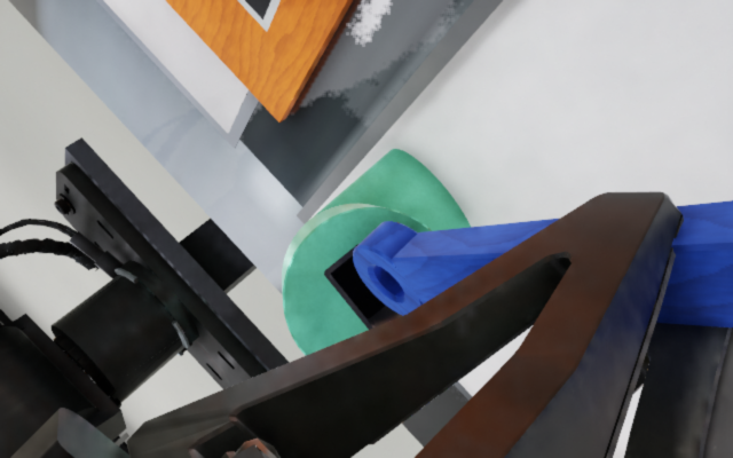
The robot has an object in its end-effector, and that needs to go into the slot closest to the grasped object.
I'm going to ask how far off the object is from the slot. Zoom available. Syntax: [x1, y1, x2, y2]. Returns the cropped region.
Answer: [260, 160, 490, 390]
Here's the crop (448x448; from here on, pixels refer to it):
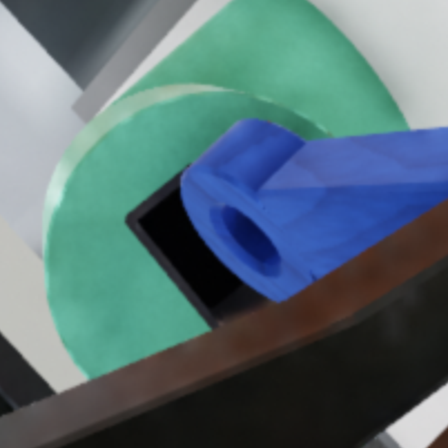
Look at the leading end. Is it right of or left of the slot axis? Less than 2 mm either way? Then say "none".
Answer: none
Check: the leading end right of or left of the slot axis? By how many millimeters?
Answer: 1 mm right
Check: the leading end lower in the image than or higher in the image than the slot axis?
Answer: higher
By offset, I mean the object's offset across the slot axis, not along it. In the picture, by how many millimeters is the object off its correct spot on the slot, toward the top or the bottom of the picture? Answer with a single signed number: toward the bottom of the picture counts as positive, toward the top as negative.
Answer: -7 mm
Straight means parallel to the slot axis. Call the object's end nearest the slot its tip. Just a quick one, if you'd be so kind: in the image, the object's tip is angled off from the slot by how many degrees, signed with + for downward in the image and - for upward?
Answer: +7°
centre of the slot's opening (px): (219, 264)
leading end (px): (227, 214)
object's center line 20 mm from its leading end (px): (314, 212)
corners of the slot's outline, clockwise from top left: (132, 224), (197, 171), (303, 304), (240, 356)
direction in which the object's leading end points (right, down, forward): [-0.48, 0.06, 0.87]
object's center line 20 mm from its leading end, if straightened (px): (253, 236)
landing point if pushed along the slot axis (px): (223, 210)
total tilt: 23 degrees
